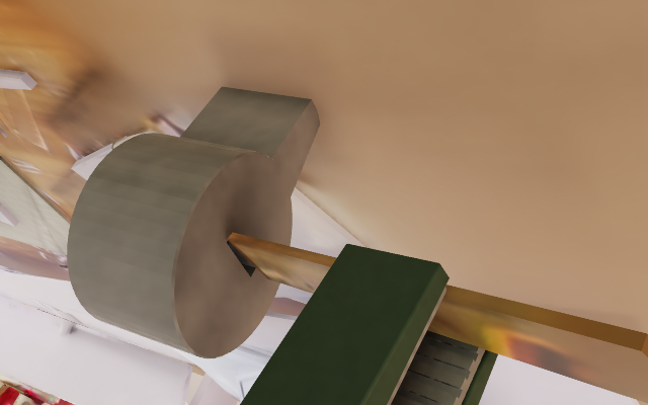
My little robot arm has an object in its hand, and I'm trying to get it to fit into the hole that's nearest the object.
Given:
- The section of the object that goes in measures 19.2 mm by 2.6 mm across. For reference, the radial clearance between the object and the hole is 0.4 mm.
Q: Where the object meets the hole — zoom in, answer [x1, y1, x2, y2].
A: [190, 150, 420, 380]
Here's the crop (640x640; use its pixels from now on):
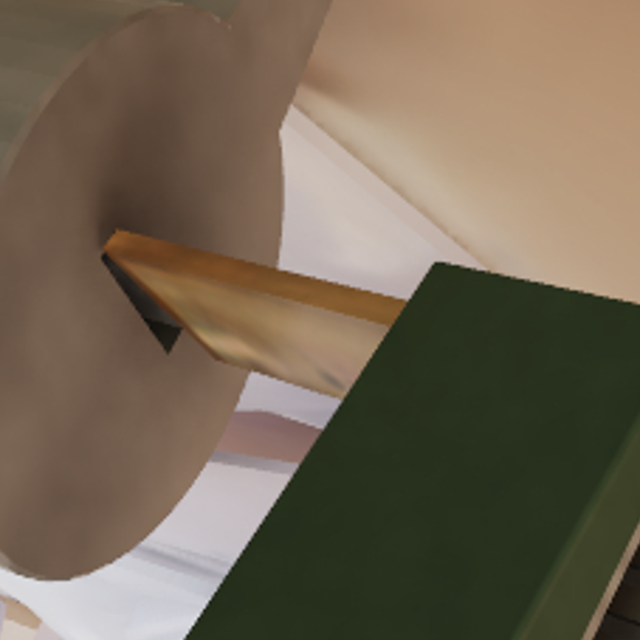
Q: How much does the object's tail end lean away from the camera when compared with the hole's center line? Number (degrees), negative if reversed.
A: -19
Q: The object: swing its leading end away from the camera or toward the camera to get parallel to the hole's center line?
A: Toward
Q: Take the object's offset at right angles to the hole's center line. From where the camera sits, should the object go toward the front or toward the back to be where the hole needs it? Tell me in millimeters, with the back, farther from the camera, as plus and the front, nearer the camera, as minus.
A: +3.8 mm
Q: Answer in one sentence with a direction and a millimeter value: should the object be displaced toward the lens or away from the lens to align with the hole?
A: It should be displaced 3.8 mm away from the lens.
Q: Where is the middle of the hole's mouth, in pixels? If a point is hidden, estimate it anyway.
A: (143, 295)
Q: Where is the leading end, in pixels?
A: (164, 295)
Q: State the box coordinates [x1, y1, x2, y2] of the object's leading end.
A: [101, 228, 222, 357]
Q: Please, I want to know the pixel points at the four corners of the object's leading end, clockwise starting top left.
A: (116, 228), (222, 337), (208, 357), (101, 249)
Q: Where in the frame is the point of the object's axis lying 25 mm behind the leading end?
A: (342, 346)
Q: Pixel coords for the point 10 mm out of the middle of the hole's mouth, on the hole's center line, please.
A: (227, 317)
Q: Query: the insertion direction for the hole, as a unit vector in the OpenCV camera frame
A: [-0.89, -0.19, 0.41]
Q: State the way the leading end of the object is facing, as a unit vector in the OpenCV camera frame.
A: [-0.72, -0.12, 0.69]
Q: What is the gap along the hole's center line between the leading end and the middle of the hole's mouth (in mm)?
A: 4.5 mm
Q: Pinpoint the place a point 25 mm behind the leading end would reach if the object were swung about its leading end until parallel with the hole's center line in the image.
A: (391, 356)
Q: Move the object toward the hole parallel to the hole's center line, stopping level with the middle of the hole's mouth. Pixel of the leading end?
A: (126, 284)
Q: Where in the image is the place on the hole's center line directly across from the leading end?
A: (180, 305)
